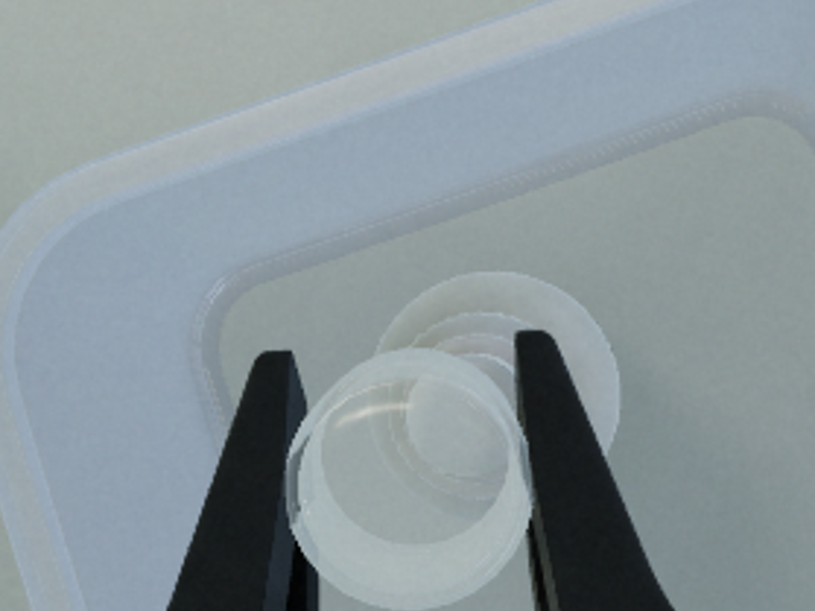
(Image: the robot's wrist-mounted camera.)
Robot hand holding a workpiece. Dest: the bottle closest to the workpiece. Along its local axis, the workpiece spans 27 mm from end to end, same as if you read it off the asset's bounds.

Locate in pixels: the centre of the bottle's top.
[466, 415]

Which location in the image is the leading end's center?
[415, 452]

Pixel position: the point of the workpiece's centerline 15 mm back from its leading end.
[411, 472]

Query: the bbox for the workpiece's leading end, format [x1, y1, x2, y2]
[310, 348, 520, 555]

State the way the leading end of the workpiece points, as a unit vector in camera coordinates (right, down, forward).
[0.08, 0.14, 0.99]

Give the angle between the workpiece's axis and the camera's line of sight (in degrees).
7

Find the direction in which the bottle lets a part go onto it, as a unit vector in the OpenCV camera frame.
[0.17, 0.18, 0.97]

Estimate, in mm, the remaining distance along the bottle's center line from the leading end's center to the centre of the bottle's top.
Unclear from nearly end-on: probably 7 to 25 mm. A look from the side would help.

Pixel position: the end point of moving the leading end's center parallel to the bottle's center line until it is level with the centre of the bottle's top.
[428, 444]

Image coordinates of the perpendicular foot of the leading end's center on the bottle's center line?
[456, 422]

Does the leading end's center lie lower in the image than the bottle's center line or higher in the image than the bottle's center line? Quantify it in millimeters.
3.1 mm lower

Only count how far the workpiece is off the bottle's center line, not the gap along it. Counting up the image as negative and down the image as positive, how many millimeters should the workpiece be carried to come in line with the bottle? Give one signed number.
-3.1 mm

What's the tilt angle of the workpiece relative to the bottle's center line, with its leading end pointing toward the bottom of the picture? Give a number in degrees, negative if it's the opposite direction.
-3

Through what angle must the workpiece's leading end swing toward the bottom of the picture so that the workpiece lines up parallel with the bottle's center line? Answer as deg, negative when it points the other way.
3

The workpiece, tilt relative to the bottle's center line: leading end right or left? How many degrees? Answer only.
5 degrees left

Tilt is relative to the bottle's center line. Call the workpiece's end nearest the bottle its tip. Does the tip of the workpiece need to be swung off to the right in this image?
Yes.
